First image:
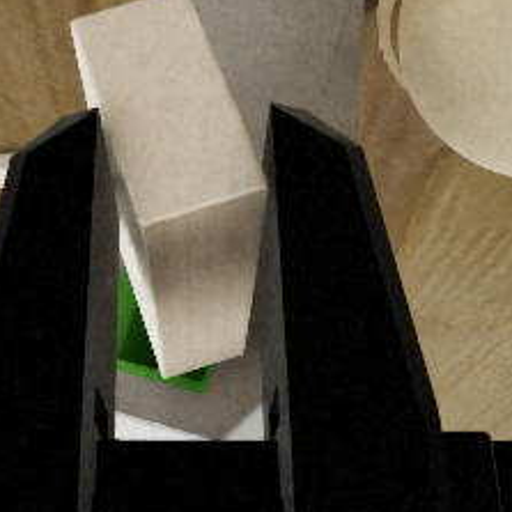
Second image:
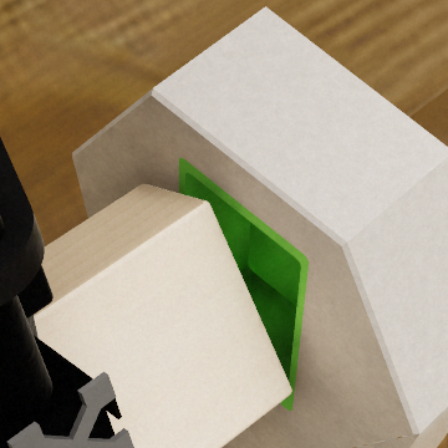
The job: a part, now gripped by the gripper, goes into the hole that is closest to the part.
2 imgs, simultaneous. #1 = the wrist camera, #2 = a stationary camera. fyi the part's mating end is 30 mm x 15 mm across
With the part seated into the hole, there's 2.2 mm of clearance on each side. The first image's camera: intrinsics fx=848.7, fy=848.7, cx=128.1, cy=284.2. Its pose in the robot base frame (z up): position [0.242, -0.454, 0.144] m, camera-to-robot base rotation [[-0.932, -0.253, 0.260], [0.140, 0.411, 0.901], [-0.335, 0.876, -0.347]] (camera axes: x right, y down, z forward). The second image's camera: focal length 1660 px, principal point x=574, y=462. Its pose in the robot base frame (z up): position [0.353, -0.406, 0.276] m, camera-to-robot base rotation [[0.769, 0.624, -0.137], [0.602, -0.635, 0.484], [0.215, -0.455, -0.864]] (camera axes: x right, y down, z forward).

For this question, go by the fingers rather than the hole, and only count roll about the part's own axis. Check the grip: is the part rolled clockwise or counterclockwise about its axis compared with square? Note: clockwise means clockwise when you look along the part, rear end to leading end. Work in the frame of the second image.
counterclockwise
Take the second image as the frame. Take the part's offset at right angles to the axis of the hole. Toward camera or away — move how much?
2.2 mm away from the camera.
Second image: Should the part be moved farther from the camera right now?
Yes
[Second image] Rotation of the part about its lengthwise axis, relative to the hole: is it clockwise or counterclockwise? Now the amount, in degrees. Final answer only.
counterclockwise, 35°
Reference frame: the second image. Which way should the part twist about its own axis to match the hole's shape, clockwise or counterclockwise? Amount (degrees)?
clockwise, 35°
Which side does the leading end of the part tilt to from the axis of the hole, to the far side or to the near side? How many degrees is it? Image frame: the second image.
near side, 1°
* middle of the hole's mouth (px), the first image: x=179, y=283
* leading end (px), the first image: x=177, y=291
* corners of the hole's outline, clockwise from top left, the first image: x=158, y=193, x=254, y=215, x=202, y=382, x=99, y=353
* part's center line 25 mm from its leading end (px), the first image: x=173, y=230
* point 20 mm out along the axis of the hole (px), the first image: x=168, y=232
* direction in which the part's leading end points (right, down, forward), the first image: [0.08, 0.38, 0.92]
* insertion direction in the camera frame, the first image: [0.14, 0.41, 0.90]
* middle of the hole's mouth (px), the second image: x=239, y=292
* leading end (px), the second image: x=221, y=288
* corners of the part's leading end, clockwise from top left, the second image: x=143, y=180, x=210, y=199, x=296, y=393, x=230, y=367
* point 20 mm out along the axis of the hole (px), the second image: x=129, y=384
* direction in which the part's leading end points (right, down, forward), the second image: [0.65, -0.58, 0.48]
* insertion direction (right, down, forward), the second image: [0.60, -0.63, 0.48]
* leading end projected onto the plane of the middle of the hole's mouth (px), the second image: x=235, y=277
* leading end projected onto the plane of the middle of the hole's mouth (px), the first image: x=178, y=297
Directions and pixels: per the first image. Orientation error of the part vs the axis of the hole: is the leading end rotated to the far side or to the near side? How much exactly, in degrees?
far side, 3°
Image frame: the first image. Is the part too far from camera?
No
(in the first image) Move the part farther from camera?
Yes
